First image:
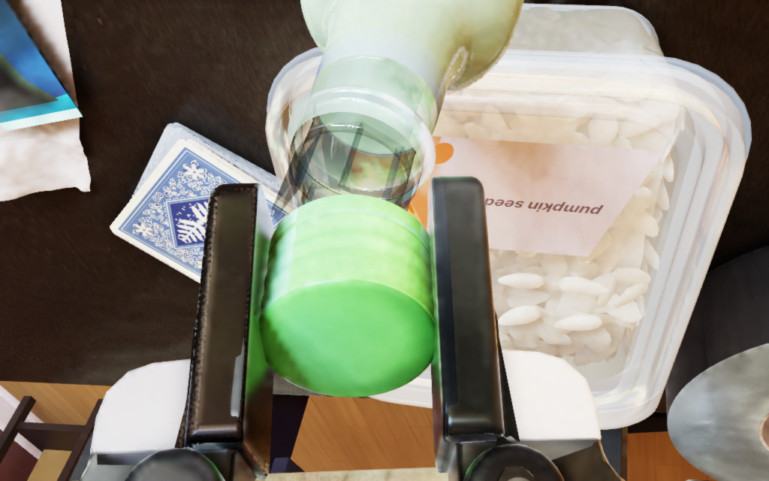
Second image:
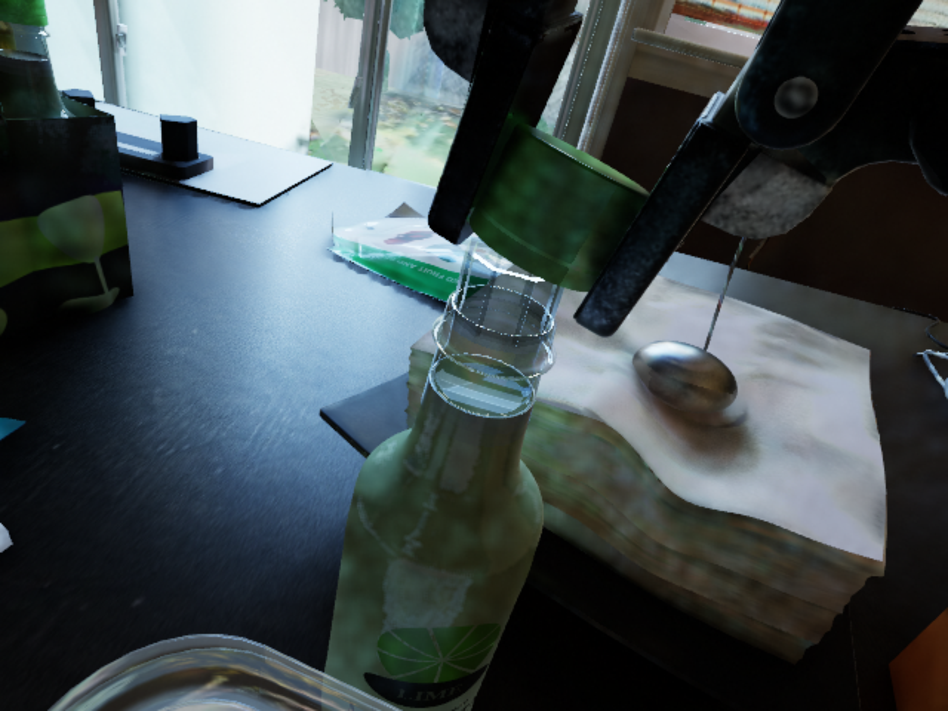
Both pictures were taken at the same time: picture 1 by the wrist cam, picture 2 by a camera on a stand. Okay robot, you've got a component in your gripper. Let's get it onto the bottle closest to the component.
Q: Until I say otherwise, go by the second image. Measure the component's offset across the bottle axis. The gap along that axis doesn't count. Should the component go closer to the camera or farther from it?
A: Farther
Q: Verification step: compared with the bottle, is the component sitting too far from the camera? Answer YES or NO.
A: NO
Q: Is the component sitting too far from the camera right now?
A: No
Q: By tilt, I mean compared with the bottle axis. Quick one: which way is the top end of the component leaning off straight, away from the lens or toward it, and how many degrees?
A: Away from the lens, 5°
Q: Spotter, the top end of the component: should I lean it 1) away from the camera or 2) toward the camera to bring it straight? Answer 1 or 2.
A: 2
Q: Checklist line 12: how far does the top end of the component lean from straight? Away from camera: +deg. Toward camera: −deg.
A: 5°
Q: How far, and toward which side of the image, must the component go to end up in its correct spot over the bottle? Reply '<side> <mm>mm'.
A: left 2.4mm
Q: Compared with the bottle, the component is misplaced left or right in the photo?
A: Right
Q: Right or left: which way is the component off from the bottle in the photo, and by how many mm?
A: Right, 2.4 mm
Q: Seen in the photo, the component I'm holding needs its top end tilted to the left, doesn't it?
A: Yes
